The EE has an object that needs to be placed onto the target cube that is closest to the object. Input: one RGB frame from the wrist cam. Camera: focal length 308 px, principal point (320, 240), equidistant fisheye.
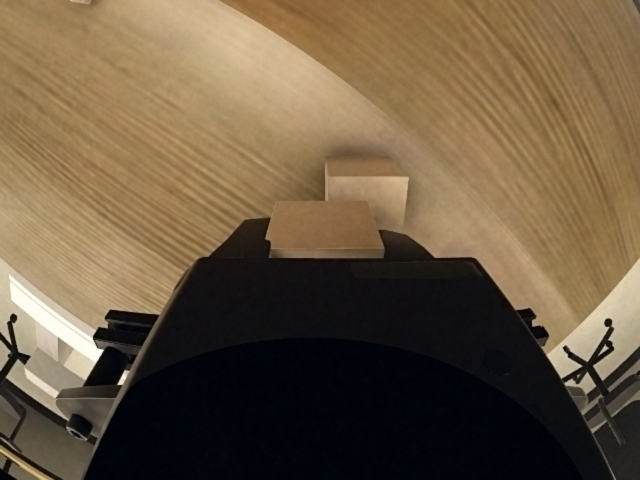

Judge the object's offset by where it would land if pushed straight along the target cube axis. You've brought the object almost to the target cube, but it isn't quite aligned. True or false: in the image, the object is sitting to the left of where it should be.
True
